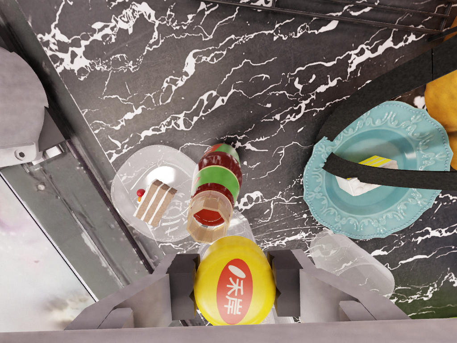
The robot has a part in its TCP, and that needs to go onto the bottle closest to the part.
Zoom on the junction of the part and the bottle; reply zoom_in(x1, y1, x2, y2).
zoom_in(160, 170, 320, 330)
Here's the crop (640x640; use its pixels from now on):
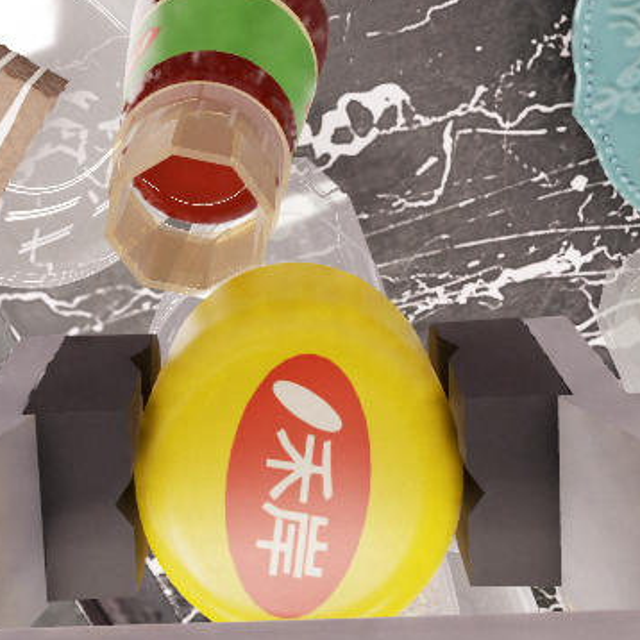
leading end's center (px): x=297, y=401
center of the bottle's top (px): x=188, y=224
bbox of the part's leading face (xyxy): [160, 261, 435, 546]
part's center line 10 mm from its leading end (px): x=297, y=445
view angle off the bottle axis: 32.3°
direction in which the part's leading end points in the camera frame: [0.02, 0.08, 1.00]
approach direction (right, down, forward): [0.01, -0.27, 0.96]
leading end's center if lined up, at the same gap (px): x=159, y=361
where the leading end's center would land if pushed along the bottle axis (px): x=293, y=255

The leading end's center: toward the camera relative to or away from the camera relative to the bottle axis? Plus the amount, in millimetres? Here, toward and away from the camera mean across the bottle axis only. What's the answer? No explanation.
3.8 mm away

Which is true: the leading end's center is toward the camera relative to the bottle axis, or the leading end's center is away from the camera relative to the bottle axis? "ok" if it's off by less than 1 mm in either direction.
away

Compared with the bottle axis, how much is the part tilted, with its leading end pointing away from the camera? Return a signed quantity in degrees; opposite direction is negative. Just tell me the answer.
19.9

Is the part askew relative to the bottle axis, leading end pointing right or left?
right

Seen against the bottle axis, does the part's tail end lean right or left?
left
